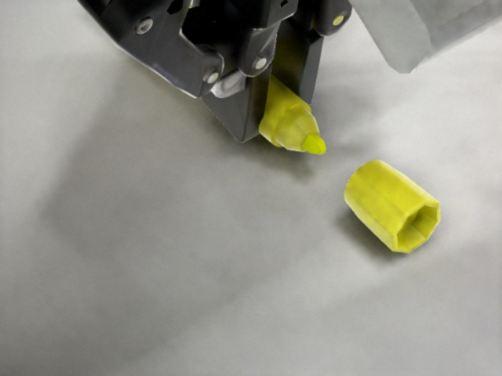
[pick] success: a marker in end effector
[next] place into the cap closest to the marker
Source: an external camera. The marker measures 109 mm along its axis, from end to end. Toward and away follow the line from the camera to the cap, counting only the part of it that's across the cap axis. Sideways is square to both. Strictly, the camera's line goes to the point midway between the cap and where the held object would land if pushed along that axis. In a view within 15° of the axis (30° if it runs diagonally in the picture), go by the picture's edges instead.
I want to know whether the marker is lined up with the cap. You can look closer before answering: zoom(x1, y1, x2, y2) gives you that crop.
zoom(260, 90, 430, 260)
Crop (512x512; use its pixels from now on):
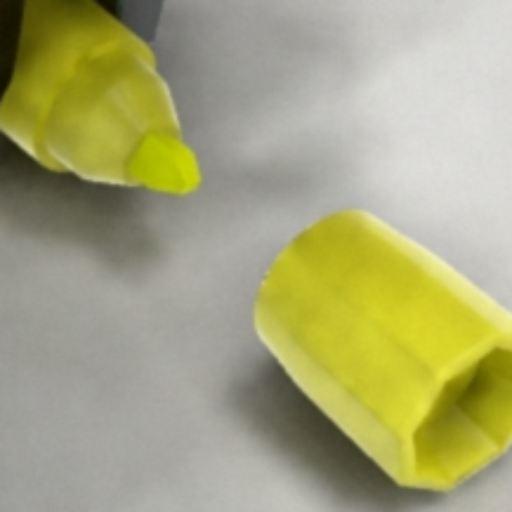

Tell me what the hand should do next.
It's lined up and straight, so guide it straight in.
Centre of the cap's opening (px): x=317, y=277
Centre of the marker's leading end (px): x=194, y=192
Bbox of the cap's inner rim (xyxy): [258, 214, 375, 340]
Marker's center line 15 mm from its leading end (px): x=98, y=109
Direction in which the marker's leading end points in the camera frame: [0.62, 0.56, -0.55]
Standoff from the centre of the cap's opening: 16.7 mm
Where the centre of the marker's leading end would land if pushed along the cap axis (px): x=301, y=286
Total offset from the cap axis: 2.0 mm
